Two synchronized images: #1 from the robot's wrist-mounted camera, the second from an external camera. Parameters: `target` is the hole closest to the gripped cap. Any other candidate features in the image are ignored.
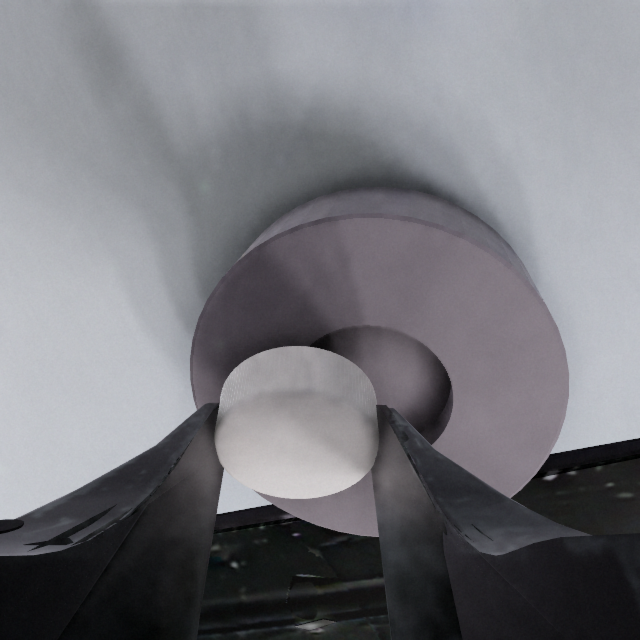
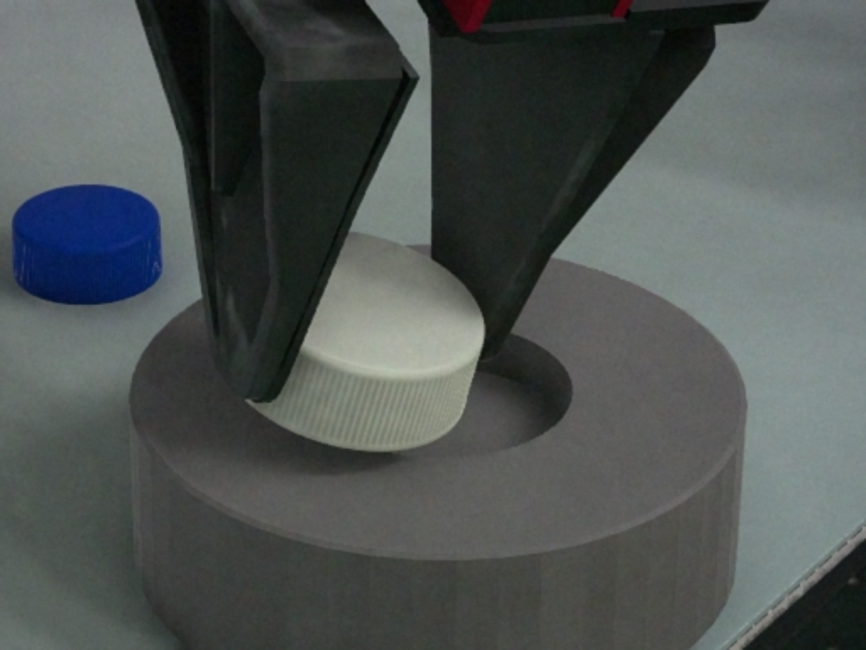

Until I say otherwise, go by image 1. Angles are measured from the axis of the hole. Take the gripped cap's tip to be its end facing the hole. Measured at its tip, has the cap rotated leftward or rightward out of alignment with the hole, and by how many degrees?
Leftward, 10.4°
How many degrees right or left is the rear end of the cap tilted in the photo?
10.4° right.
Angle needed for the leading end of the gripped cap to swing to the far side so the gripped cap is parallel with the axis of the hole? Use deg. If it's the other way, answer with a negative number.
9.9
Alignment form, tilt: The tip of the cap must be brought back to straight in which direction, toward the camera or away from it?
The tip must be brought back 9.9° away from the camera.
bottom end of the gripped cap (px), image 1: (298,405)
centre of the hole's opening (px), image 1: (369,399)
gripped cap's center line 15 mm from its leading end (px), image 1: (296,448)
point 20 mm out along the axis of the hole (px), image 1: (363,442)
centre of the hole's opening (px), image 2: (438,387)
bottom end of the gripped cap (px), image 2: (342,373)
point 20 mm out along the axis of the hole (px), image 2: (440,286)
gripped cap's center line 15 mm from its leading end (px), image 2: (363,302)
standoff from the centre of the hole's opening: 8 mm
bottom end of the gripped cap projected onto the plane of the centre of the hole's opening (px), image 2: (342,414)
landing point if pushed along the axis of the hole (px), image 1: (303,389)
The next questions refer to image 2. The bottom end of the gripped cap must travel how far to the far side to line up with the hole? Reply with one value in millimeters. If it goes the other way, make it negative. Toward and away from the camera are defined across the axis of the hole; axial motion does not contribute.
9
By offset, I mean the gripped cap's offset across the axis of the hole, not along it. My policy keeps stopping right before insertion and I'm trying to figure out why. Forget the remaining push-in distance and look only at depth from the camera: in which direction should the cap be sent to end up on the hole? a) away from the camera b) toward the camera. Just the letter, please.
a
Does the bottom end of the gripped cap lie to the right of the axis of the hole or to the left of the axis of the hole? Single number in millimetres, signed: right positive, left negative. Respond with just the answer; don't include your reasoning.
-16
